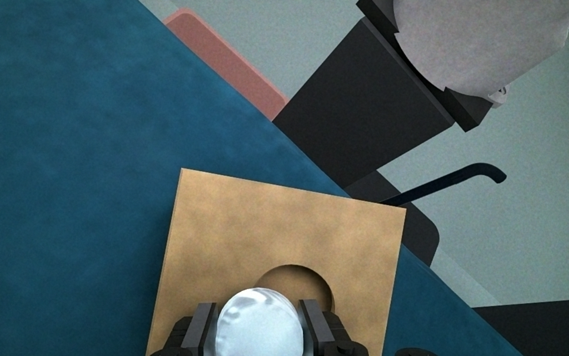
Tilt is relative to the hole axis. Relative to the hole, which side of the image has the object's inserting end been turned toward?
Left
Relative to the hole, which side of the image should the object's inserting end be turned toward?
Right
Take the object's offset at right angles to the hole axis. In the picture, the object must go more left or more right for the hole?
More right
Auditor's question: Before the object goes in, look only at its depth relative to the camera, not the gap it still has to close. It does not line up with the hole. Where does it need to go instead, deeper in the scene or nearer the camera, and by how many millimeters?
Nearer the camera, 4 mm
